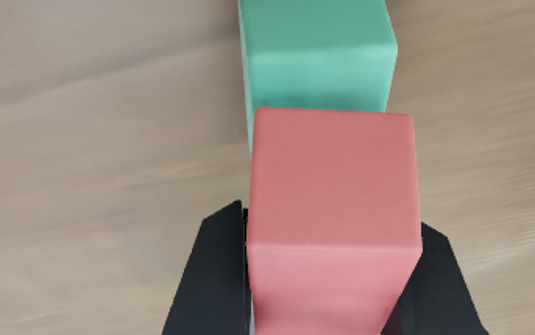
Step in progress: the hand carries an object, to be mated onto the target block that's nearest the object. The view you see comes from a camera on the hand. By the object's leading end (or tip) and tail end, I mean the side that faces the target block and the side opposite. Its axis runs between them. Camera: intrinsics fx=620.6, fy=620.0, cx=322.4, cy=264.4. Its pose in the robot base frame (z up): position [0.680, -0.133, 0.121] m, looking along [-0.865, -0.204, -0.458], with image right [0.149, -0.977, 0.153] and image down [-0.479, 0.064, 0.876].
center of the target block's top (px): (318, 152)
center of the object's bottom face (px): (322, 193)
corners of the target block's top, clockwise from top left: (247, 58), (401, 47), (365, 215), (258, 226)
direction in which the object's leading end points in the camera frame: [0.00, -0.91, 0.41]
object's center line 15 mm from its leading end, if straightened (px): (333, 249)
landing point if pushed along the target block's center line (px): (315, 151)
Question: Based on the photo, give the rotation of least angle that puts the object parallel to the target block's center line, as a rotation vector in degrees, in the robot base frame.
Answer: [8, 5, 0]
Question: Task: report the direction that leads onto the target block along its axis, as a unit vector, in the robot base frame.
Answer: [0.00, 0.00, -1.00]
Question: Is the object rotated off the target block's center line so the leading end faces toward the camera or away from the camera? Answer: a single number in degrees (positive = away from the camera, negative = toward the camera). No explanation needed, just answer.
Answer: -2
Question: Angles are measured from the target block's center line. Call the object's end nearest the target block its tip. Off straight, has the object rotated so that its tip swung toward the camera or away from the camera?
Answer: Toward the camera
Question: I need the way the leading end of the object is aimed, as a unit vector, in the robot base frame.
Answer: [0.08, -0.15, -0.99]
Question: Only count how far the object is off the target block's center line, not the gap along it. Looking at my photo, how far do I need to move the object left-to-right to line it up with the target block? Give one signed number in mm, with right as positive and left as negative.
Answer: +0.7 mm
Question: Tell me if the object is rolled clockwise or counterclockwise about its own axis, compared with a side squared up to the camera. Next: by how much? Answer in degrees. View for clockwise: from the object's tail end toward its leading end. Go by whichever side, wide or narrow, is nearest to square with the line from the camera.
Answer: 4 degrees clockwise
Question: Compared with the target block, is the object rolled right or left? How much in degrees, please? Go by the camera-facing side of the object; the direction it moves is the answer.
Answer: 1 degree right
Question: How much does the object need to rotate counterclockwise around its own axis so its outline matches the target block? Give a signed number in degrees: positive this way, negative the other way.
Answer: 1
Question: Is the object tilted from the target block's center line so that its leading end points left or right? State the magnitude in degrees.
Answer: 9 degrees right
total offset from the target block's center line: 0.9 mm
